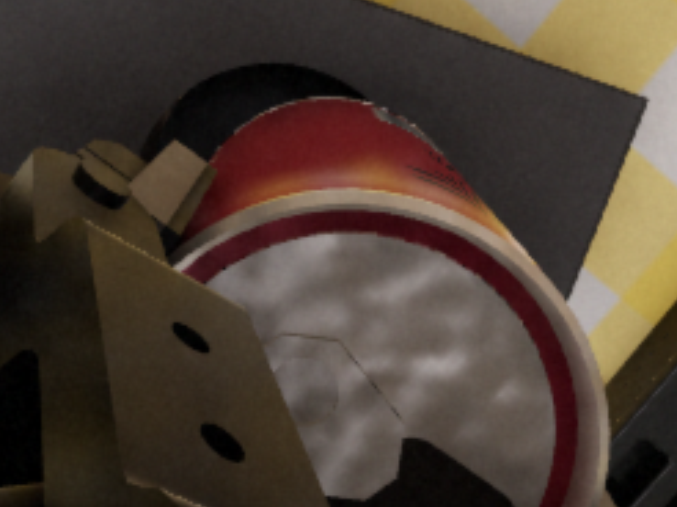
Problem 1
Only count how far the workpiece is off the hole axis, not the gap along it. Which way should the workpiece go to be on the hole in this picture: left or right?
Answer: left
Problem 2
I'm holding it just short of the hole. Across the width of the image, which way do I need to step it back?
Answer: To the left.
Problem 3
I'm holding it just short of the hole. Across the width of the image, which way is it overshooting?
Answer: To the right.
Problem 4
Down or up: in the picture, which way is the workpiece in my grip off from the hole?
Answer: down
